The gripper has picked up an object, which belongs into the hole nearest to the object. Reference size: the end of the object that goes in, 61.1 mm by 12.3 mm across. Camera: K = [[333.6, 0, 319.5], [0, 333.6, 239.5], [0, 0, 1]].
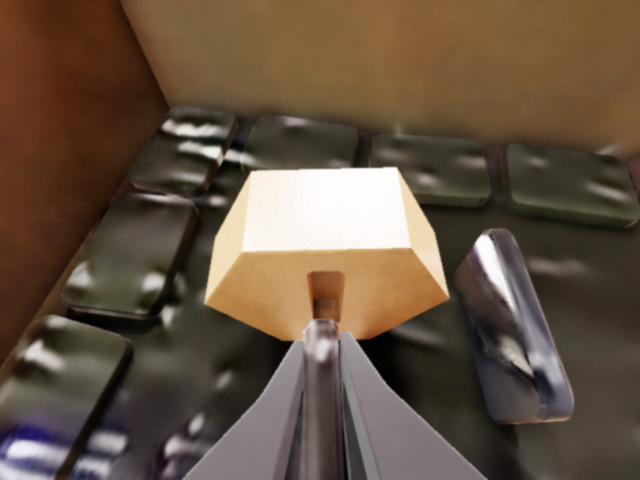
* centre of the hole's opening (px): (326, 302)
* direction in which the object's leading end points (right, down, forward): [-0.02, -0.91, 0.41]
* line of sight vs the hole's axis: 69.9°
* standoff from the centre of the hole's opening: 1.24 cm
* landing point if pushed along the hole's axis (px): (321, 300)
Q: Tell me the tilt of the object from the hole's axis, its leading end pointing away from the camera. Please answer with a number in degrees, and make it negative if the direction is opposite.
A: -6.5
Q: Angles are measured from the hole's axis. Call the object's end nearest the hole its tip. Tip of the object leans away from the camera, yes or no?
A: No
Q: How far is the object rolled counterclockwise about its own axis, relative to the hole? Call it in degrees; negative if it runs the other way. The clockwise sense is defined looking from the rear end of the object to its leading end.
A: 0.3
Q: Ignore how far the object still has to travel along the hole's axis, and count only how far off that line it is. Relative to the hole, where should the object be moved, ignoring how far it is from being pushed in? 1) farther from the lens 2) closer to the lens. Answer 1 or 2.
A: 1
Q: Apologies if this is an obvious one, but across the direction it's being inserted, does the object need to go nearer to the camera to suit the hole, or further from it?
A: further
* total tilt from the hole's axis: 6.5°
